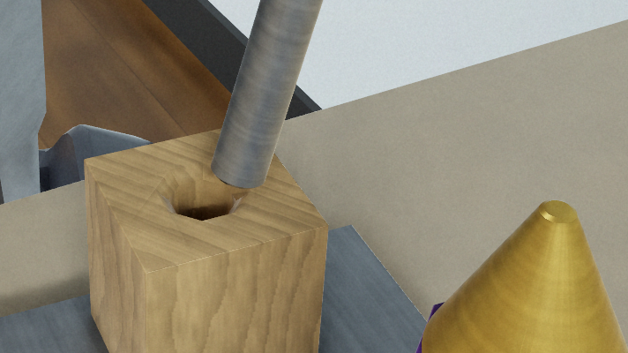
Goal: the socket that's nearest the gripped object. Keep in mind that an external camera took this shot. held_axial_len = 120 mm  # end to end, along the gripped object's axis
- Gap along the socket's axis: 8 mm
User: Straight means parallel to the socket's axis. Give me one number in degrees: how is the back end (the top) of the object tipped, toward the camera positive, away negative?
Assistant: -8°
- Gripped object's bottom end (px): (236, 175)
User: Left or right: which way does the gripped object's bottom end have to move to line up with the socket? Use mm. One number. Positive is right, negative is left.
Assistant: -5
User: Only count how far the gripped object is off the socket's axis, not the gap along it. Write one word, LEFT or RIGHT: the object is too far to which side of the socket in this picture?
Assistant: RIGHT
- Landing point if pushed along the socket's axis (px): (235, 218)
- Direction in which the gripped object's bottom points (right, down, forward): [-0.27, 0.88, 0.40]
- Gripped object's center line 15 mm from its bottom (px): (264, 88)
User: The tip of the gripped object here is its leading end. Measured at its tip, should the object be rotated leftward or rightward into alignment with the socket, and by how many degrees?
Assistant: Rightward, 14°
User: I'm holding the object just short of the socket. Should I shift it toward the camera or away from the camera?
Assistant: I should shift it away from the camera.
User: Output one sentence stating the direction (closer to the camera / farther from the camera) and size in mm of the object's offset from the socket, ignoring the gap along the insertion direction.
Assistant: The object is 7 mm closer to the camera.
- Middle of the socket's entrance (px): (202, 190)
